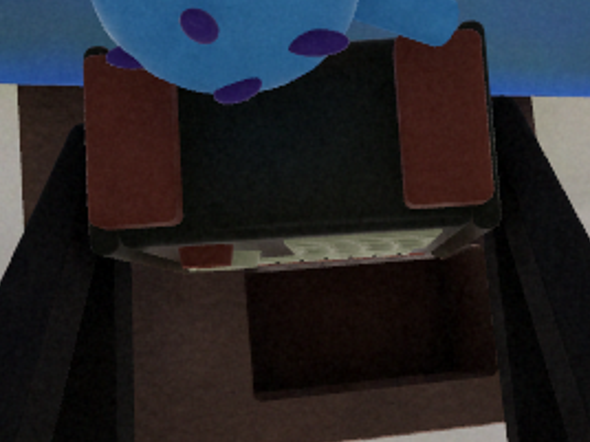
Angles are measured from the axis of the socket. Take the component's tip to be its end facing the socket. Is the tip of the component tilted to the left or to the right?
The tip is tilted to the right.
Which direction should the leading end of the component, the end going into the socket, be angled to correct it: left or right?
left
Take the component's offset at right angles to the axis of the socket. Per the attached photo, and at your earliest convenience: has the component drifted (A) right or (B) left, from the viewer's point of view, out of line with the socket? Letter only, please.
B
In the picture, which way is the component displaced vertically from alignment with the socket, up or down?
Up
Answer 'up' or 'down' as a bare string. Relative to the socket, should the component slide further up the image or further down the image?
down
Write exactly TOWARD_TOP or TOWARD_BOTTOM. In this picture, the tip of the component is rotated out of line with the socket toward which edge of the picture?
TOWARD_TOP
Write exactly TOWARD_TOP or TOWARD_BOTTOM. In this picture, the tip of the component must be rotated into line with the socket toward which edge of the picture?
TOWARD_BOTTOM
